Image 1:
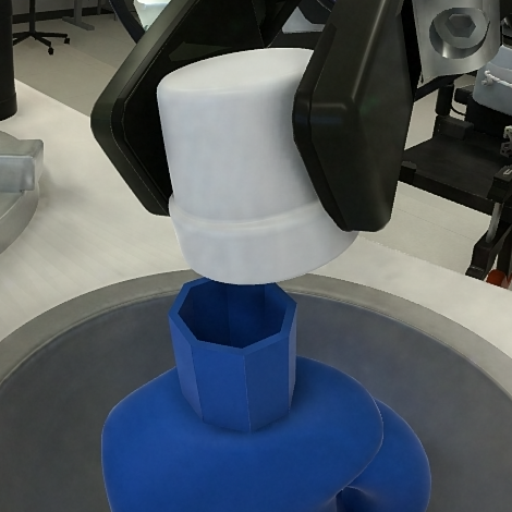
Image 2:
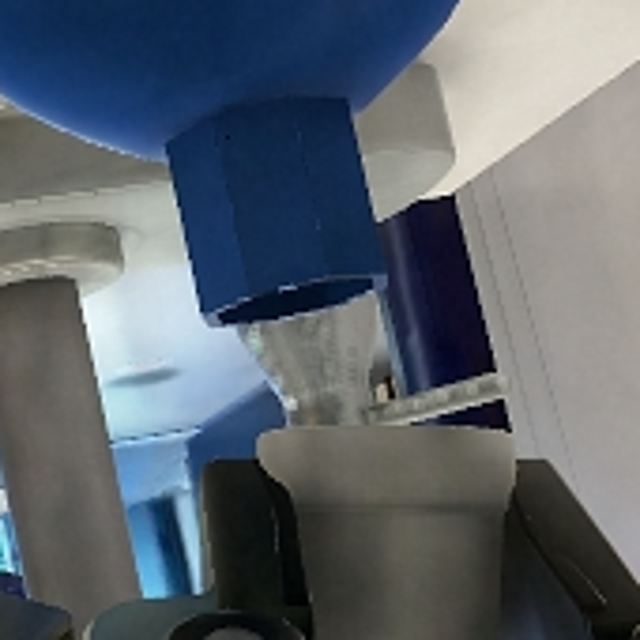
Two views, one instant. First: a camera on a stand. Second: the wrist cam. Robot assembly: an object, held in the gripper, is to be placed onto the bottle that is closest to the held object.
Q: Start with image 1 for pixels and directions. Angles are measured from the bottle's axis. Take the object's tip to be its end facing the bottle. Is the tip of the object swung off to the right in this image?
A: Yes.
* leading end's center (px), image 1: (270, 230)
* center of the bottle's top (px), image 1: (233, 308)
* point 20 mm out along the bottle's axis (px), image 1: (231, 193)
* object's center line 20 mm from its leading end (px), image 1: (243, 88)
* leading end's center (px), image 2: (385, 435)
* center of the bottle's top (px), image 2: (296, 302)
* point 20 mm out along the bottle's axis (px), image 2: (340, 494)
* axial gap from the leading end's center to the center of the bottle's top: 15.2 mm
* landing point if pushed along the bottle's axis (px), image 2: (351, 289)
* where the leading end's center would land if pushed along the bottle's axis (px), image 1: (269, 314)
